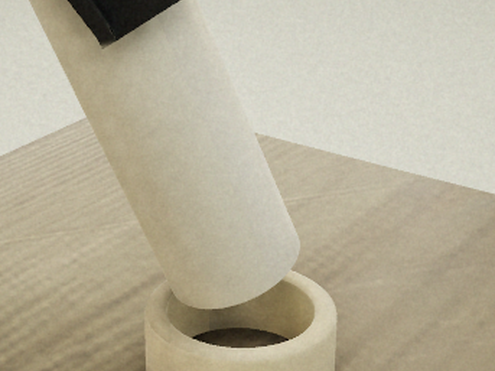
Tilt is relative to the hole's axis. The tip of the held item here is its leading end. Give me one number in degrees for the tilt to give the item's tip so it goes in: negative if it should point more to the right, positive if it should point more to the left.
+21°

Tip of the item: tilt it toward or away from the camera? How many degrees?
Toward, 7°

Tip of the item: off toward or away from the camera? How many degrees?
Away, 7°

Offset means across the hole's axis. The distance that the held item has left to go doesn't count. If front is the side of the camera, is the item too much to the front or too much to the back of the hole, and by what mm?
Too much to the back, 3.0 mm.

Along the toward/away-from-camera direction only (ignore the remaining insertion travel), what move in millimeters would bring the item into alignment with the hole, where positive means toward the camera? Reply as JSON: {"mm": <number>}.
{"mm": 3.0}

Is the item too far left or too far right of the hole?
left
